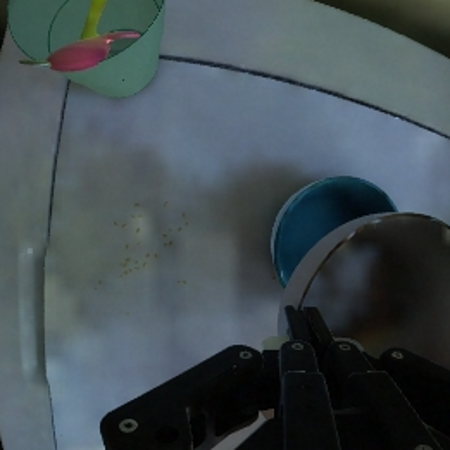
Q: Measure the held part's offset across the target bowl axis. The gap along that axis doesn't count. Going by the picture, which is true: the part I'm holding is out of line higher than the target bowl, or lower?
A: lower
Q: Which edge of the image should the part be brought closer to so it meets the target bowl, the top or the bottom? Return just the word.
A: top
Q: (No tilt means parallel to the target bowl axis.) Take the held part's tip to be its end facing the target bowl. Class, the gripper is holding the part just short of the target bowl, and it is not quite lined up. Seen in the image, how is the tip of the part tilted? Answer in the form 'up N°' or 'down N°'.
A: down 4°
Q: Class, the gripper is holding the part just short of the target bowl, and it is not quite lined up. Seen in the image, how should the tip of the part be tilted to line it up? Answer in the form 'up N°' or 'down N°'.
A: up 4°
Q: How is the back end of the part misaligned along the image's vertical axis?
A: Tilted up
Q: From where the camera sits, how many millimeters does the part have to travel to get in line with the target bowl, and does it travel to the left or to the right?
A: 22.4 mm, to the right
